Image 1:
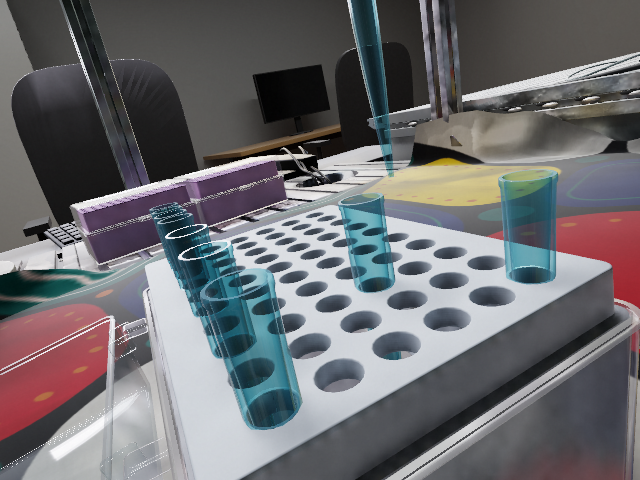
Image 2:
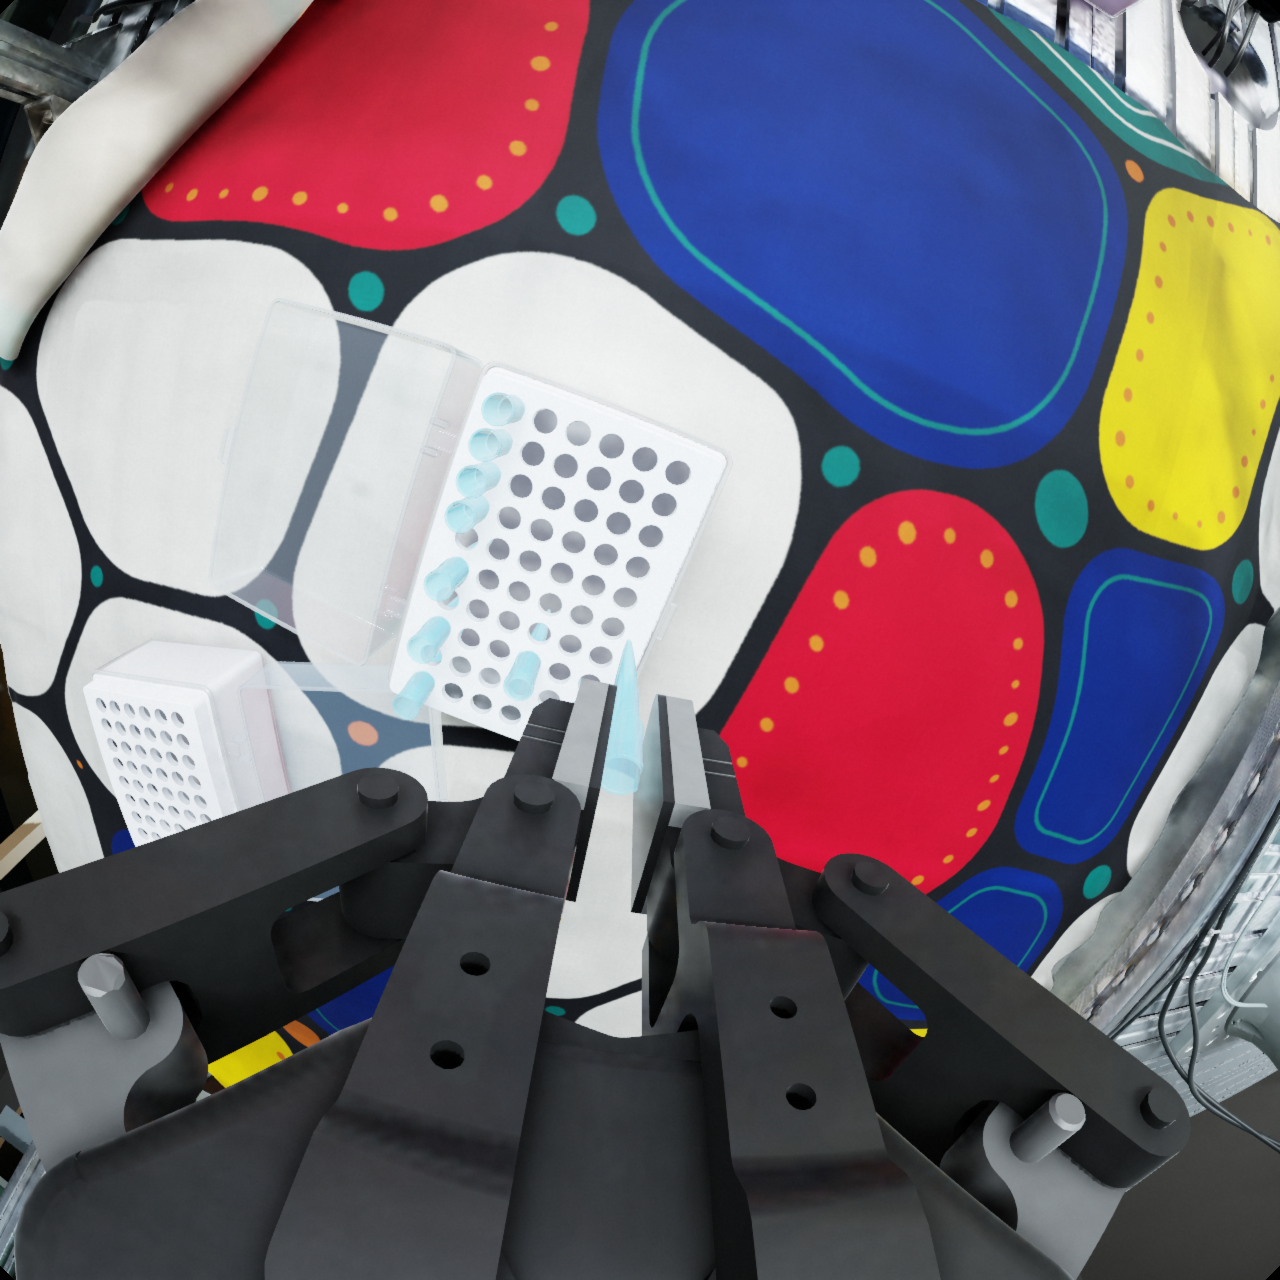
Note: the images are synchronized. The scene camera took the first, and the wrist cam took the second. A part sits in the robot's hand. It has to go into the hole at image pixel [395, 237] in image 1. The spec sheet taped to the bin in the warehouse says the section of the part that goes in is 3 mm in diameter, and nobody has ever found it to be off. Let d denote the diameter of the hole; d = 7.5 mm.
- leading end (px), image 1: (391, 176)
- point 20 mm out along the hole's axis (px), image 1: (383, 166)
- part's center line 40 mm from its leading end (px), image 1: (365, 21)
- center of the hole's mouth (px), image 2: (612, 629)
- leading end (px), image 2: (628, 641)
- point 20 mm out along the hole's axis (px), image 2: (609, 652)
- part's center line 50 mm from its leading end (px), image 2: (623, 723)
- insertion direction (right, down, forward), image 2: [0.00, -0.35, 0.94]
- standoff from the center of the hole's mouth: 16 mm
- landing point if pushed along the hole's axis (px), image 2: (629, 623)
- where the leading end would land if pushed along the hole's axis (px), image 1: (400, 230)

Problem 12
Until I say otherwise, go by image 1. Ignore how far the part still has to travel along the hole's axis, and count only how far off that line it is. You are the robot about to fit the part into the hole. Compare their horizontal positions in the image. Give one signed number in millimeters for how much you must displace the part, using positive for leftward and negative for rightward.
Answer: +2 mm

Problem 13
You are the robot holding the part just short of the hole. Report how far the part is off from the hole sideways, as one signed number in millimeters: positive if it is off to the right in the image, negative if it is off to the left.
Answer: +2 mm

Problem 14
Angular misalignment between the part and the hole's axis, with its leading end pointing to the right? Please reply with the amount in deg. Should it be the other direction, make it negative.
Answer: 0

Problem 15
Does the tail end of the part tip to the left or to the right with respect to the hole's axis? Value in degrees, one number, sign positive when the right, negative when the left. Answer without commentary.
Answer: 0

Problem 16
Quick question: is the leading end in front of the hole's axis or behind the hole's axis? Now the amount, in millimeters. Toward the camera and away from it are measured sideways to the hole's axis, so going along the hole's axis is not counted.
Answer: behind, 5 mm

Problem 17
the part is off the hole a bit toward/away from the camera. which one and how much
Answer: away, 5 mm
